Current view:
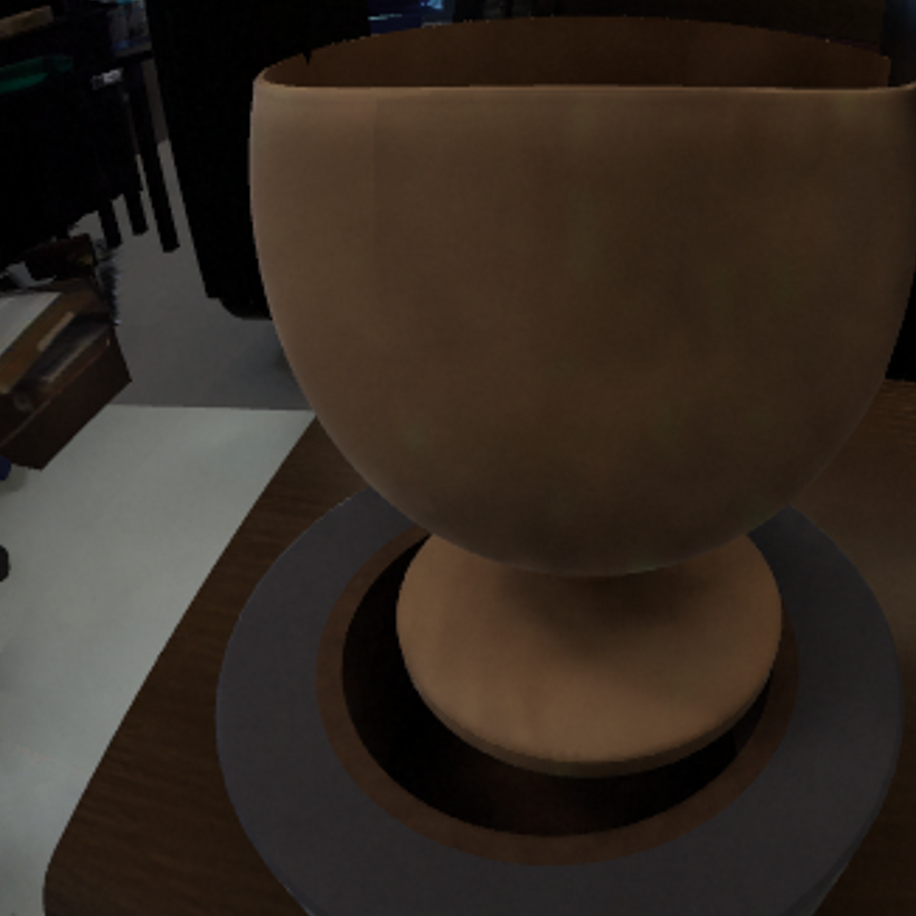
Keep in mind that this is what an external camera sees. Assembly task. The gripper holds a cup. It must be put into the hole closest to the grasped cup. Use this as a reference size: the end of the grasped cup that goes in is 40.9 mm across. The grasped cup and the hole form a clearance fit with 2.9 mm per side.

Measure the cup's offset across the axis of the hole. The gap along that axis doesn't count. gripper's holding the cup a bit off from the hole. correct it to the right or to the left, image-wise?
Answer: to the left
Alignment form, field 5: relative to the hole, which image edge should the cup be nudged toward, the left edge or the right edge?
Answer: Left edge
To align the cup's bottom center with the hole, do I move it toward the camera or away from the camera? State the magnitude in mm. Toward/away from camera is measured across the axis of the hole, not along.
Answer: Toward, 2.2 mm
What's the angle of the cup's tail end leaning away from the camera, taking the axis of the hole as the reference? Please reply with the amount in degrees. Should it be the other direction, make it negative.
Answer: 0
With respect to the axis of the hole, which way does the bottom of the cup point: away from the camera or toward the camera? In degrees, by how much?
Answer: 0°
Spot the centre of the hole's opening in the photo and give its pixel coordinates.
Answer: (555, 638)
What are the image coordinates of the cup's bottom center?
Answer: (589, 616)
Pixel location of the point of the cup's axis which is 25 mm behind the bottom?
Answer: (589, 425)
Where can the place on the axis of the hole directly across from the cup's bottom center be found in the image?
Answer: (555, 633)
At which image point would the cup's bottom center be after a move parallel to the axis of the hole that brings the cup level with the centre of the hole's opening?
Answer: (589, 622)
